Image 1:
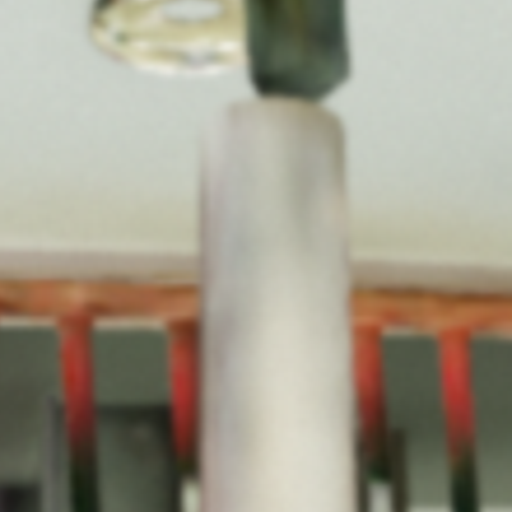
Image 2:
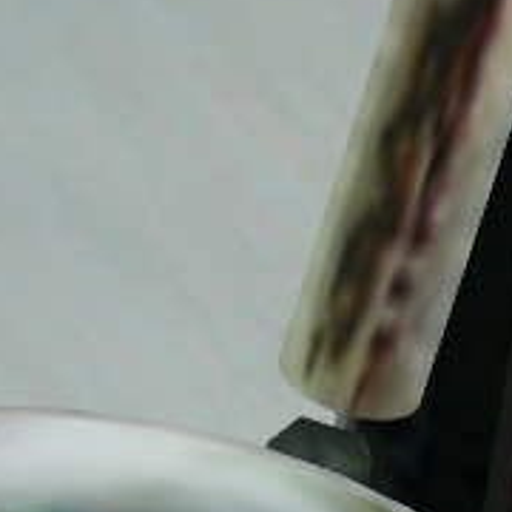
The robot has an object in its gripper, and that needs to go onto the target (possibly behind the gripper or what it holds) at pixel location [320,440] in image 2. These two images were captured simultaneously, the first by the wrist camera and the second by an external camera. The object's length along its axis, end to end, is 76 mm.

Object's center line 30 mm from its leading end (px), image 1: [277, 470]
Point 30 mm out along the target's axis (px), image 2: [370, 120]
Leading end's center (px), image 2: [349, 379]
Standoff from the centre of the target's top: 4.7 mm

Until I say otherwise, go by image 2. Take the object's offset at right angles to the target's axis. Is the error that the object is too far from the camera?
Yes

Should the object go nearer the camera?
Yes

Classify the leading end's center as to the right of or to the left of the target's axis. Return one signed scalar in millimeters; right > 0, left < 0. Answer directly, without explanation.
1.6

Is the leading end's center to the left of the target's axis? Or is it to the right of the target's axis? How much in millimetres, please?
Right, 1.6 mm
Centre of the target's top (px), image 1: [299, 87]
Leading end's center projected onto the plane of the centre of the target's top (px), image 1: [269, 81]
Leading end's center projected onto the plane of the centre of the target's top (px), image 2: [341, 428]
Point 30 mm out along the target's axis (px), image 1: [310, 425]
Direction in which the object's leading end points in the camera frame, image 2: [-0.25, 0.83, 0.50]
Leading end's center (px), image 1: [271, 131]

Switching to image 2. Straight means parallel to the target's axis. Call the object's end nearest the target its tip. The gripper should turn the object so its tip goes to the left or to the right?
So the tip goes to the right.

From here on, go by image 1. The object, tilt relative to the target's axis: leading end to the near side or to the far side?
Far side

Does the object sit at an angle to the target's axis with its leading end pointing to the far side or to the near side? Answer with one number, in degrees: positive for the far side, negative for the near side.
8
